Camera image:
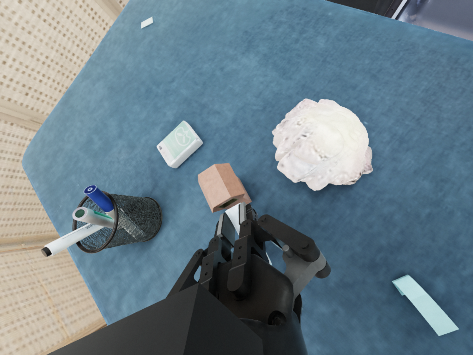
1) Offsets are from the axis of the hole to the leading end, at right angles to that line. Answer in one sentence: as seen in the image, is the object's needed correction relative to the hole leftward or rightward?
Its needed correction is leftward.
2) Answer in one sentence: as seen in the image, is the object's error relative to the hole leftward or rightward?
Its error is rightward.
